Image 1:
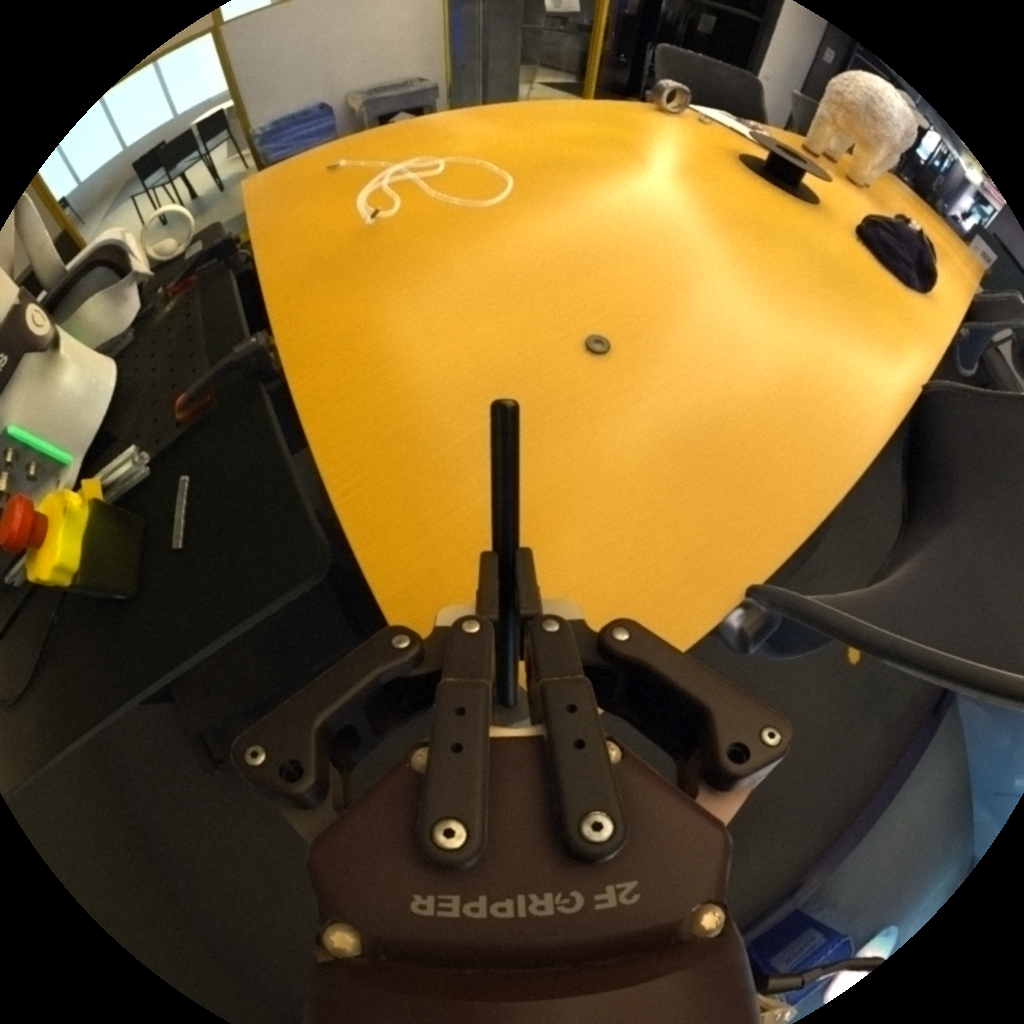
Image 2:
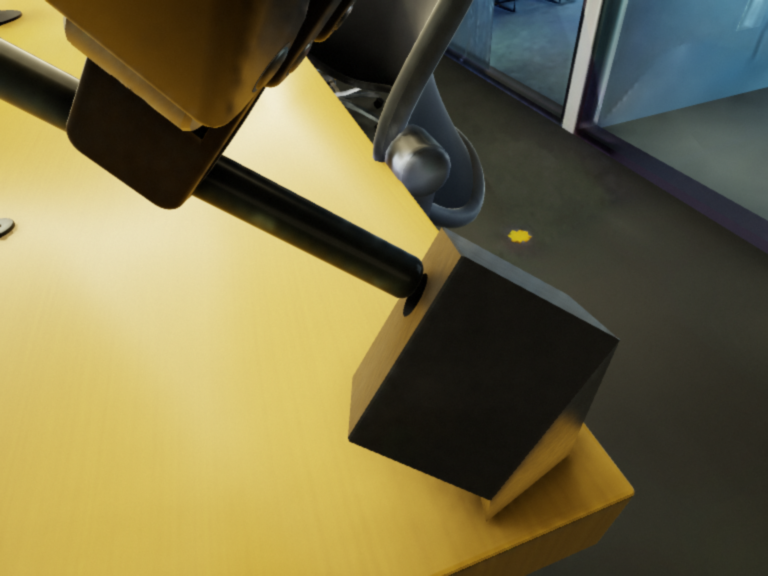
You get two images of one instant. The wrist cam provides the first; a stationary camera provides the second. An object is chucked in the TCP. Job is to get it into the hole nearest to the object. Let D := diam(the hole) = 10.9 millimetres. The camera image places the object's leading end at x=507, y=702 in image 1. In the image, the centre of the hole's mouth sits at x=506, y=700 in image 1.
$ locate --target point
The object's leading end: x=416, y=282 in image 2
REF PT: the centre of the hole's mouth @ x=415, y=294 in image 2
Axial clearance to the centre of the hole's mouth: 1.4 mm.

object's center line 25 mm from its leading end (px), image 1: x=506, y=655
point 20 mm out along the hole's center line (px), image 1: x=506, y=663
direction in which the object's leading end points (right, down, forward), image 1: [0.00, 0.97, 0.23]
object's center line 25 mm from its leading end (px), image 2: x=314, y=229
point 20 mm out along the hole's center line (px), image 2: x=335, y=254
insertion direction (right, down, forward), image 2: [0.88, 0.44, 0.19]
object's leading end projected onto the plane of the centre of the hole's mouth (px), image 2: x=422, y=285
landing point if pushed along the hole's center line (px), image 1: x=507, y=704

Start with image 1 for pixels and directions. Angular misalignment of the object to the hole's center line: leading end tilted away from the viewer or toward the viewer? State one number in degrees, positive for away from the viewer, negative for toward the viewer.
0

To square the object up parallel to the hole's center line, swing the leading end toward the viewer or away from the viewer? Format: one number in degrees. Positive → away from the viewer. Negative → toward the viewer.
0

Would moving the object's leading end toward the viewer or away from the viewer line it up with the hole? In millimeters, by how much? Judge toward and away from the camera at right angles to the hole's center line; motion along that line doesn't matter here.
3.2 mm away

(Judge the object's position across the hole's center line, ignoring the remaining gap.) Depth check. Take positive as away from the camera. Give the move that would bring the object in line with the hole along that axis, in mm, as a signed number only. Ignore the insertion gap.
+3.2
